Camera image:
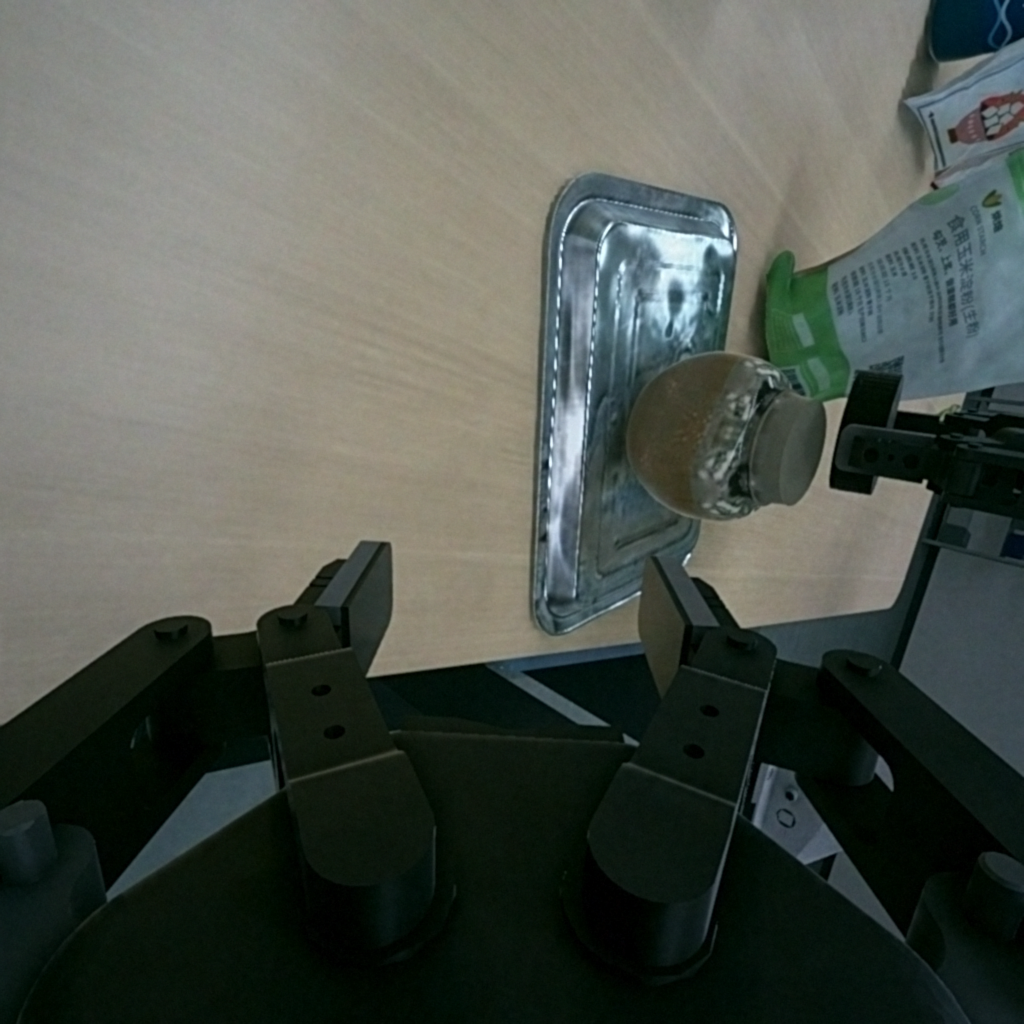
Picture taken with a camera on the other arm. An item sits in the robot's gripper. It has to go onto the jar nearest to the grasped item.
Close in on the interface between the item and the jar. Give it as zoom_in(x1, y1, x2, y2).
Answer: zoom_in(710, 300, 1000, 590)
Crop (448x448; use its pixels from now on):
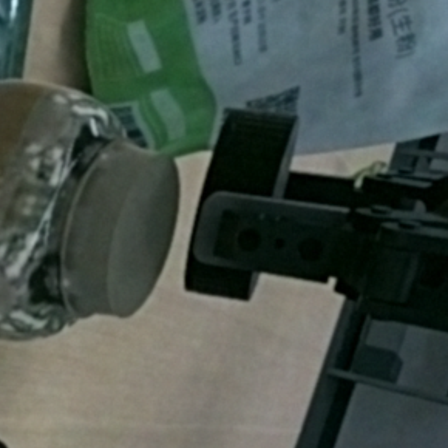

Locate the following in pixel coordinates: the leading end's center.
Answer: x=209, y=201

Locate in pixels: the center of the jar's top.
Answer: x=145, y=237

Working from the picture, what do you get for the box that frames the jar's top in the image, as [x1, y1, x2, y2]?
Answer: [107, 153, 180, 318]

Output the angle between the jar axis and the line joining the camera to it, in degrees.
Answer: 71.3

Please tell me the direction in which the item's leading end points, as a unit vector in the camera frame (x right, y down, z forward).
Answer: [-0.82, -0.23, 0.53]

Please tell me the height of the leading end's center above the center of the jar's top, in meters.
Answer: 0.0072

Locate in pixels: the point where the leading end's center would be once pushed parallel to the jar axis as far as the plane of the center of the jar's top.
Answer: x=187, y=198

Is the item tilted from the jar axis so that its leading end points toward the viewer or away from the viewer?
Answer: Toward

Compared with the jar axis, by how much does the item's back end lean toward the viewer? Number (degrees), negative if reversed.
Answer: -10.4

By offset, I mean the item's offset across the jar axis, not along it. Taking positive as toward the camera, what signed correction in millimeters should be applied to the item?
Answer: +30.8 mm

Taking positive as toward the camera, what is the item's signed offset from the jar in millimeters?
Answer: -30.8 mm

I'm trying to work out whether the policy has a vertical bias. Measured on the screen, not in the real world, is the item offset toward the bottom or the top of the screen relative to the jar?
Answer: Top

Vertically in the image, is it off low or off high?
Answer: High

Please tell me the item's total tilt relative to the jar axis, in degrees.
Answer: 10.5
